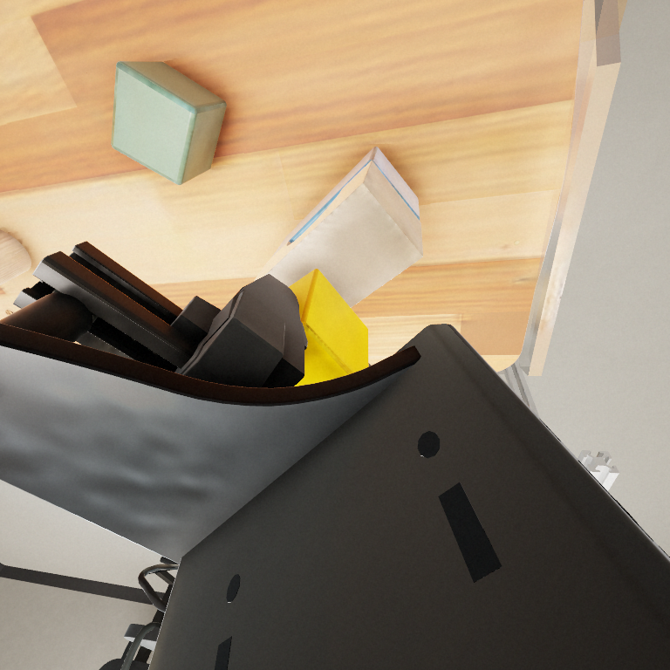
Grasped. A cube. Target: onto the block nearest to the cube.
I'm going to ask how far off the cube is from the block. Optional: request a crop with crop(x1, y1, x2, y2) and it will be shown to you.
crop(210, 130, 540, 460)
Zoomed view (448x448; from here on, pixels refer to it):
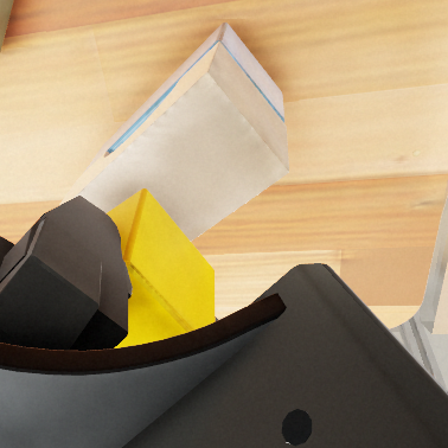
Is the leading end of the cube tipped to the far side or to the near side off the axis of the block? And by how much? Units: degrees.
far side, 3°
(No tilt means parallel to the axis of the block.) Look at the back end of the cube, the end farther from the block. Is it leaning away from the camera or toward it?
Toward it
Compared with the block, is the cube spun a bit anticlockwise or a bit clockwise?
clockwise
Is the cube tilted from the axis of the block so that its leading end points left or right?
left
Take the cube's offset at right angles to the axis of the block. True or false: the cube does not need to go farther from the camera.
True
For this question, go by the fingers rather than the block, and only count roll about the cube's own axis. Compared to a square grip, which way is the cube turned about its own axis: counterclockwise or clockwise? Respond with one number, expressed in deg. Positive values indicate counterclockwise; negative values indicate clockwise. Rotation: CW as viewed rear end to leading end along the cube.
-8
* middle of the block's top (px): [155, 201]
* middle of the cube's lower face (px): [137, 257]
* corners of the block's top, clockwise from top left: [43, 226], [207, 71], [291, 172], [120, 292]
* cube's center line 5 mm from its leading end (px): [134, 269]
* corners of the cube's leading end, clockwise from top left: [57, 244], [145, 184], [216, 270], [130, 316]
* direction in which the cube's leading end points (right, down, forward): [0.07, -0.60, 0.80]
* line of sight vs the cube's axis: 35°
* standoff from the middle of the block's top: 12.1 mm
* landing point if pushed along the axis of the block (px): [147, 231]
